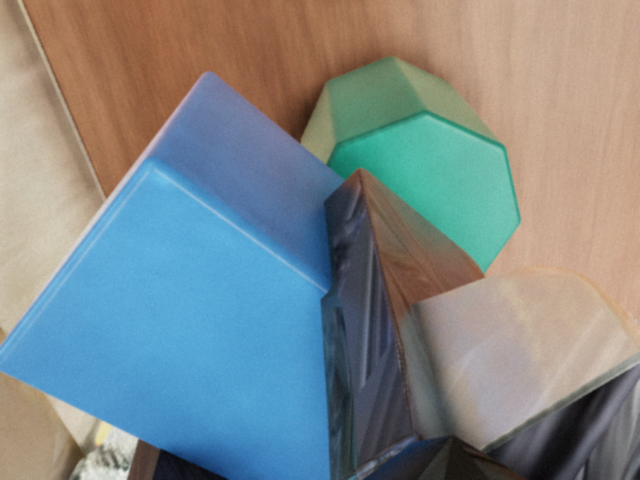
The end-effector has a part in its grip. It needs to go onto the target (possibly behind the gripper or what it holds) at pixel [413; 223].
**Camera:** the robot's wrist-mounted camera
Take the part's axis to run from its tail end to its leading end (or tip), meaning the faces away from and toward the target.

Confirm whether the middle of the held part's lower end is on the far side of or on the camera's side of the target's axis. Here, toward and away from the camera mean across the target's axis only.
Camera's side
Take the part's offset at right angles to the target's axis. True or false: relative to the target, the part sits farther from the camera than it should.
False
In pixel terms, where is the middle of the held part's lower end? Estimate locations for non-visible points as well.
(314, 271)
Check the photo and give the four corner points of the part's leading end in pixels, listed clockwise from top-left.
(208, 65), (510, 314), (384, 407), (89, 222)
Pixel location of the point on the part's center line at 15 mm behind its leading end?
(315, 337)
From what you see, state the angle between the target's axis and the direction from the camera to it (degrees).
32
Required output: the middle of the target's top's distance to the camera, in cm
9.7 cm
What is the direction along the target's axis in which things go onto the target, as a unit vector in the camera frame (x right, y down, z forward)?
[-0.03, -0.52, 0.85]
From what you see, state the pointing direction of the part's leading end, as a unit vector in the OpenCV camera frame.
[-0.02, -0.52, 0.85]
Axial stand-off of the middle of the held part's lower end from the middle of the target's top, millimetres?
16.0 mm
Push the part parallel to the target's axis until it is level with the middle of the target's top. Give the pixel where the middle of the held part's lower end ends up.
(312, 219)
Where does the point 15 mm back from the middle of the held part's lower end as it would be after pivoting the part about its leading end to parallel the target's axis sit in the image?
(316, 338)
